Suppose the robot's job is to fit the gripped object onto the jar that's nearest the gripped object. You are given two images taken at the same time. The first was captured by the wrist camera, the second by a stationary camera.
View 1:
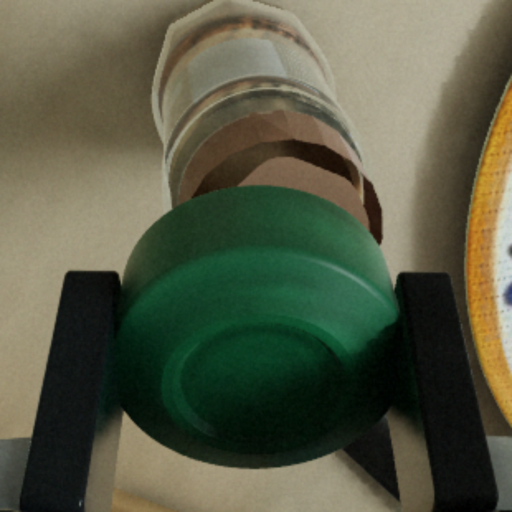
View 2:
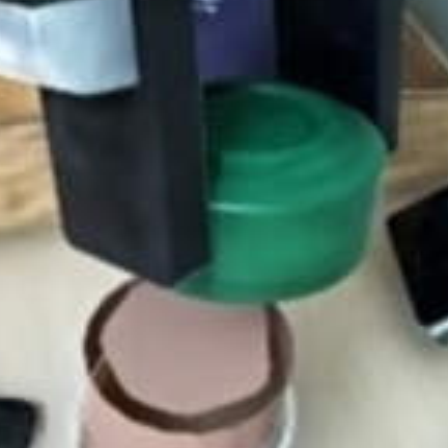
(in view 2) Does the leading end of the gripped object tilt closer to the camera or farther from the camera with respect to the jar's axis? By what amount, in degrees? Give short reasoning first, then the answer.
If it were straight, the gripped object would be seen about 47° from end-on
It's seen about 57° from end-on
Its tail end leans 57 - 47 = 10° farther from the camera, so its leading end points closer to the camera
So: Closer, 10°

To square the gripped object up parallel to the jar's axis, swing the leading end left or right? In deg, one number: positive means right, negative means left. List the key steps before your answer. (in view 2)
Leading end at [245, 224]
10 mm back along its center line: [247, 169]
If it were straight, that would be at [253, 176]
The difference has a component of 6.9 px left
At about 6.64 px/mm, that's 6.9 / 6.64 = 1.0 mm
Its tail end leans asin(1.0 / 10) = 6° that way, so its leading end points right
So: -6

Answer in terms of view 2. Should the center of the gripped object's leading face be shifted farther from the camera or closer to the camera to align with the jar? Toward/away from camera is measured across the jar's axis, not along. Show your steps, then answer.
View 2: leading end at [245, 224], jar at [190, 337]
View 1: leading end at [256, 296], jar at [285, 239]
Let g be the gap along the axis, d the offset away from view 2's camera, and s the offset to the right in view 2
s ≈ 5.8 mm
In view 2 it looks 18.0 mm out along the axis: 0.63 g + 0.78 d - 0.03 s = 18.0
In view 1 it looks -6.5 mm across the axis (right is positive): -0.93 d - 0.37 s = -6.5
Solving: g = 23.1 mm, d = 4.7 mm
So: Closer
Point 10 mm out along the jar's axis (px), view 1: [293, 265]
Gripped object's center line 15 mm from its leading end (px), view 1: [259, 365]
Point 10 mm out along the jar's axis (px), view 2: [196, 297]
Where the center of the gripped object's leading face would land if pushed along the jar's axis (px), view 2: [227, 320]
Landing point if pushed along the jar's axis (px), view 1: [244, 231]
